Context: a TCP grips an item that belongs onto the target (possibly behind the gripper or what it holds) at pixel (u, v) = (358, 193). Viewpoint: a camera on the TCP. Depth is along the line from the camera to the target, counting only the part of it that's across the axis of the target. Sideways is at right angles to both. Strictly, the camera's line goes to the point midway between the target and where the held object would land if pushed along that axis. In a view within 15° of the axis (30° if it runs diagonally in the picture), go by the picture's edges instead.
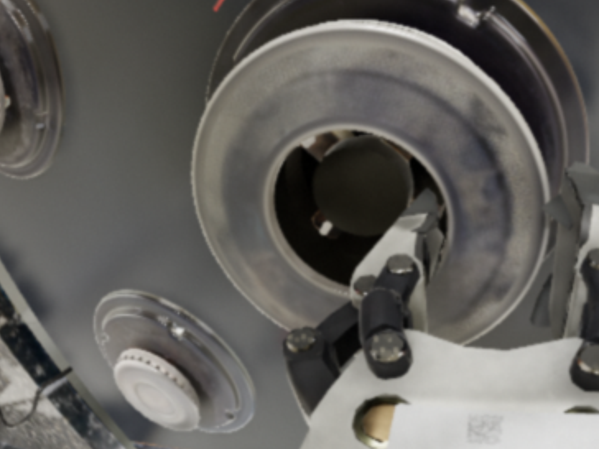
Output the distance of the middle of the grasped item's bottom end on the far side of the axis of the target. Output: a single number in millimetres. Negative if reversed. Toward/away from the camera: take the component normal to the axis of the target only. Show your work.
Leading end at [357, 214], target at [358, 193]
Gap along the axis ≈ 20.5 mm
Pushed straight on, it lands at [372, 188]
Its miss has a component of 11.3 px to the near side
Scale that way ≈ 2.14 px/mm
Offset = 11.3 / 2.14 = 5.3 mm
Final answer: -5.3
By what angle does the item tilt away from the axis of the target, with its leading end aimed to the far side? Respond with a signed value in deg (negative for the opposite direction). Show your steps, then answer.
Leading end at [357, 214]
10 mm back along its center line: [350, 227]
If it were straight, that would be at [349, 228]
The difference has a component of 1.1 px to the near side
At about 2.34 px/mm, that's 1.1 / 2.34 = 0.5 mm
Its rear end leans asin(0.5 / 10) = 3° that way, so its leading end points to the far side
Final answer: 3
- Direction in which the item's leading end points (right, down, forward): [0.16, -0.47, 0.87]
